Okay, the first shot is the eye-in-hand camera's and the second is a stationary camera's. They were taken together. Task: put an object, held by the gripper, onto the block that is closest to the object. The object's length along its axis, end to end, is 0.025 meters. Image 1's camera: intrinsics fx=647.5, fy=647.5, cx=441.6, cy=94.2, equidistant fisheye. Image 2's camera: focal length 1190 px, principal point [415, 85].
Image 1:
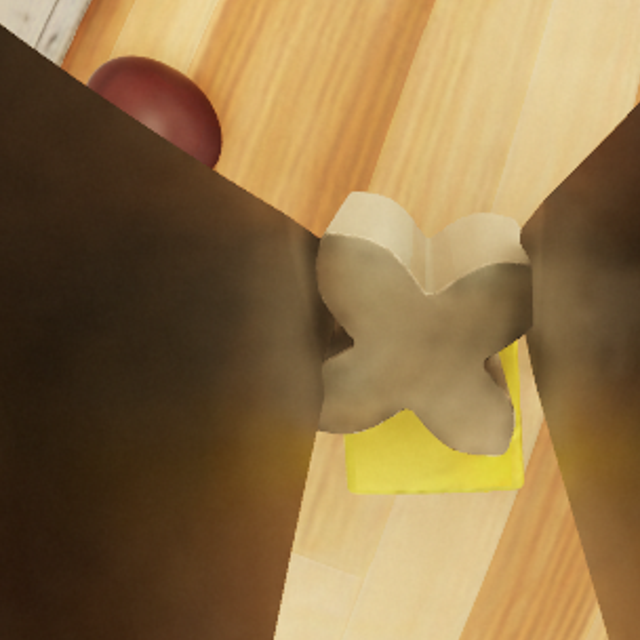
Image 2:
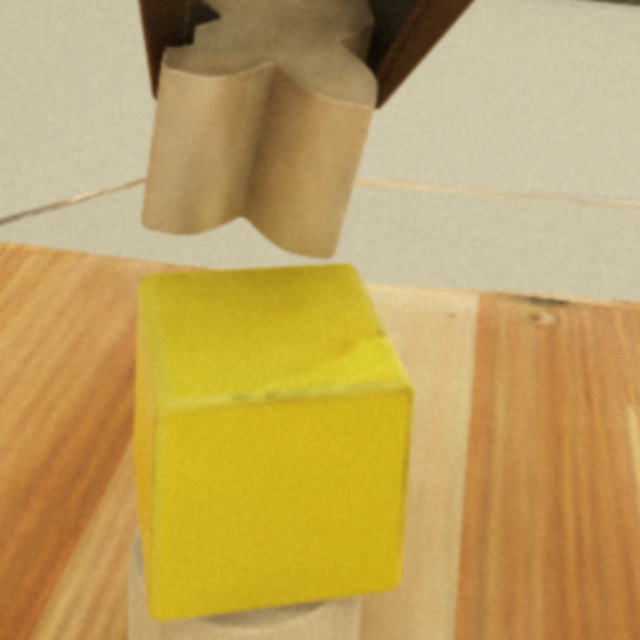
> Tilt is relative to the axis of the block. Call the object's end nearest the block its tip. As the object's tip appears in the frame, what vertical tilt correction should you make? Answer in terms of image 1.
Tip tilted down

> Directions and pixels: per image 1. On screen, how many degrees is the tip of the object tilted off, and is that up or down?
19°, up

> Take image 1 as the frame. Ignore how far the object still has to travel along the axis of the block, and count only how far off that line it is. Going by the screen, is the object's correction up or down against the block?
The correction is down on the screen.

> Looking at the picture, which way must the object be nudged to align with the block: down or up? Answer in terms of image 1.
Down

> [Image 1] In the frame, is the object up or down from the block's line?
It's up from the line in the frame.

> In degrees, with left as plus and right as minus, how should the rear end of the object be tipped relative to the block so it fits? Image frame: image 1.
+4°

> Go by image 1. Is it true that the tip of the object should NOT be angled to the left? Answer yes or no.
yes

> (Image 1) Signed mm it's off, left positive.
0.8 mm

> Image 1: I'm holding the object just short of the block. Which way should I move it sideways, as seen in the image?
Right.

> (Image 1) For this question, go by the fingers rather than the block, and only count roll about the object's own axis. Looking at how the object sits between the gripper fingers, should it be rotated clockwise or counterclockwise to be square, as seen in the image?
Counterclockwise

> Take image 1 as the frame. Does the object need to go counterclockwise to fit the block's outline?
Yes
